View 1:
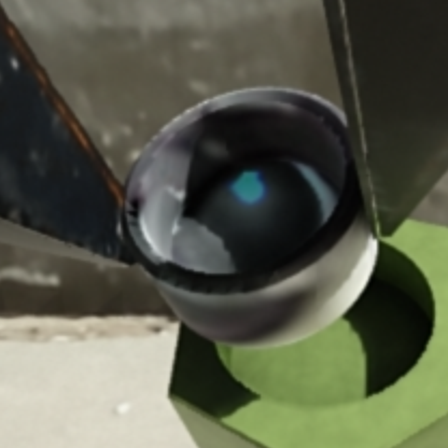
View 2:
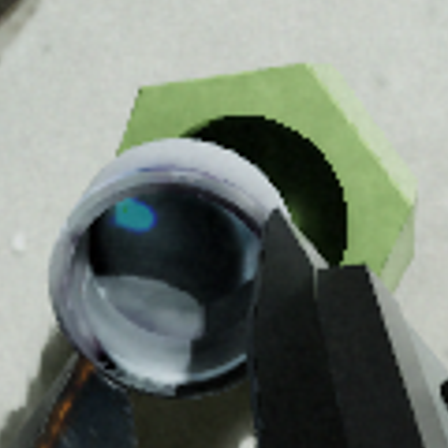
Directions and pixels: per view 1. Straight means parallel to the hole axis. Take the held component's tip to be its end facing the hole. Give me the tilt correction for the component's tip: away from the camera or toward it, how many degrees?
Toward the camera, 13°
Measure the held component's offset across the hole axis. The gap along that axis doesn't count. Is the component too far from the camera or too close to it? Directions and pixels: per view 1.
Too far from the camera, by 3 mm.
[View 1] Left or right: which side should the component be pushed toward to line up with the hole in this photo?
right
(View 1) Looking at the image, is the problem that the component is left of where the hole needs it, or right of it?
It's left of it.
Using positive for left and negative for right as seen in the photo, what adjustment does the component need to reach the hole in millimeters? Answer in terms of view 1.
-5 mm
